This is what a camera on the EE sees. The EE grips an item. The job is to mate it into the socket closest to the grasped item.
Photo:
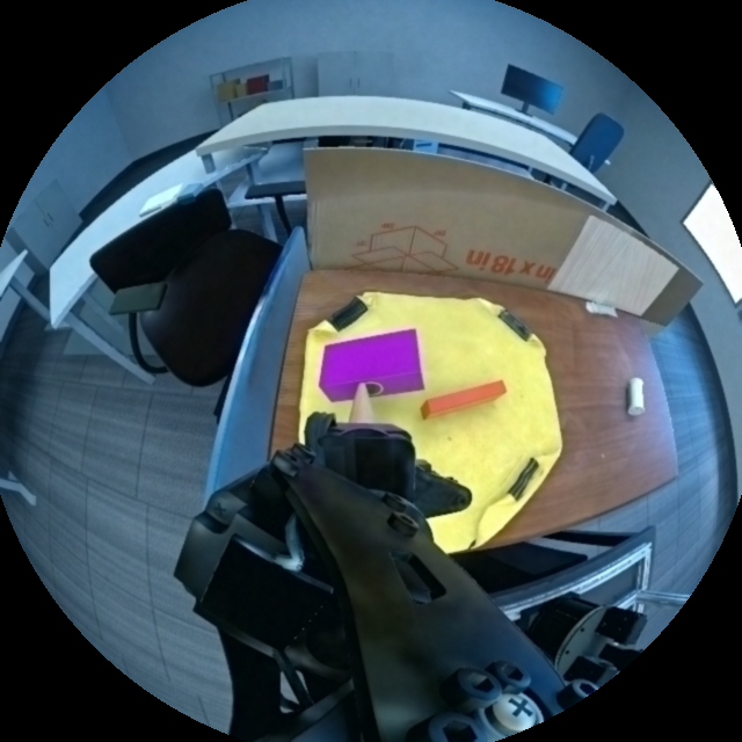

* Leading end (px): (362, 383)
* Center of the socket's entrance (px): (371, 388)
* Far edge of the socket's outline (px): (370, 394)
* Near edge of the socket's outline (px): (371, 383)
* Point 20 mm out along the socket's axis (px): (370, 412)
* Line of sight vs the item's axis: 65.2°
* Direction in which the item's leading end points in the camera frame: [0.02, -0.89, 0.46]
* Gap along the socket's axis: 0.2 mm
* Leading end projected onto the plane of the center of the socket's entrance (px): (362, 382)
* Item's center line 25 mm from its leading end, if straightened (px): (360, 413)
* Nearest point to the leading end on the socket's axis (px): (371, 389)
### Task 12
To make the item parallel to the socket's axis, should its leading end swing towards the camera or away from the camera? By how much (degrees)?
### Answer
Away, 9.0°
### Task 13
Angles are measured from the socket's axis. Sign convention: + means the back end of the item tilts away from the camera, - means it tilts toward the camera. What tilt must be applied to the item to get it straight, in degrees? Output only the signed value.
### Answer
-9.0
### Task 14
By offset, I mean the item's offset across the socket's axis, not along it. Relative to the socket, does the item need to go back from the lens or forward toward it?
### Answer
Back from the lens, 7.9 mm.
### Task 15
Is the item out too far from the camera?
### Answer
No
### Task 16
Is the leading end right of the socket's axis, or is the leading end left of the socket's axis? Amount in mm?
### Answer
Left, 6.7 mm
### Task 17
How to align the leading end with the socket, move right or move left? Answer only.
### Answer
Right
